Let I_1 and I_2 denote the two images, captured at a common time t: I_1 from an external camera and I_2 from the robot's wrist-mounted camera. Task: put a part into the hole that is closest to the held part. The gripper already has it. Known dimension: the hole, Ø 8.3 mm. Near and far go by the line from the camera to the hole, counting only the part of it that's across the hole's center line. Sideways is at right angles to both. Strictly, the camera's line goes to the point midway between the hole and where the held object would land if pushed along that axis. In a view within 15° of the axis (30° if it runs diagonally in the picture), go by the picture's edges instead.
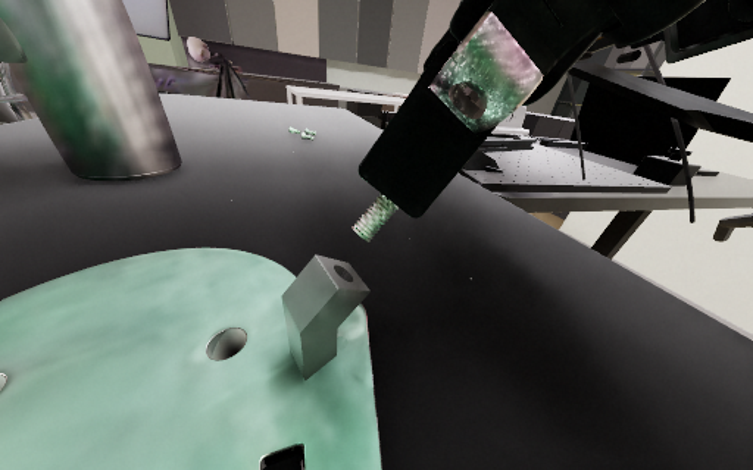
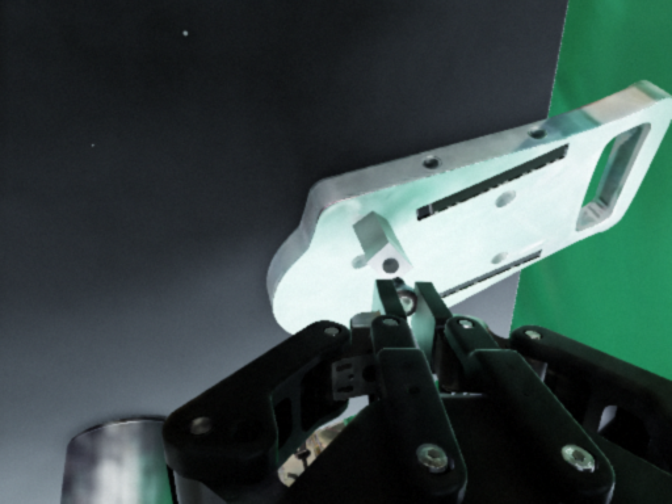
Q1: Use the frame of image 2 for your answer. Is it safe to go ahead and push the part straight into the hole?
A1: Not yet. Move the part 0.005 m nearer to the camera. Then guide it straight in.
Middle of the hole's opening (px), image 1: (343, 273)
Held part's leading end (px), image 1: (360, 233)
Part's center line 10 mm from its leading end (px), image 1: (381, 210)
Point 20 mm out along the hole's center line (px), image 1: (381, 229)
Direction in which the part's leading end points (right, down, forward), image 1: [-0.65, 0.74, 0.15]
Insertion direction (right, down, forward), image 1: [-0.64, 0.75, 0.16]
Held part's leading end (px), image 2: (397, 284)
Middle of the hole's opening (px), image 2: (390, 265)
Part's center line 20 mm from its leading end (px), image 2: (403, 300)
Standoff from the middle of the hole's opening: 0.015 m
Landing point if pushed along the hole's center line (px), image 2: (393, 274)
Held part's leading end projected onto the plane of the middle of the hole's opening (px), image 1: (332, 267)
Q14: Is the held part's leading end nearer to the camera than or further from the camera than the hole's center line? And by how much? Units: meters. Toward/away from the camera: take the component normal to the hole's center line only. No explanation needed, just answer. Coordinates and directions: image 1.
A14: Nearer, 0.002 m
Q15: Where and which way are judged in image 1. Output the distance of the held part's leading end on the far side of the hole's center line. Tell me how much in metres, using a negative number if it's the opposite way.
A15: -0.002
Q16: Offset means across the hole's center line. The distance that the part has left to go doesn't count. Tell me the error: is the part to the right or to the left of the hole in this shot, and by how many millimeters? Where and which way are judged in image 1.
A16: To the left, 4 millimeters
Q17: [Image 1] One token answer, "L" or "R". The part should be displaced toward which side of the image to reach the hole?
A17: R
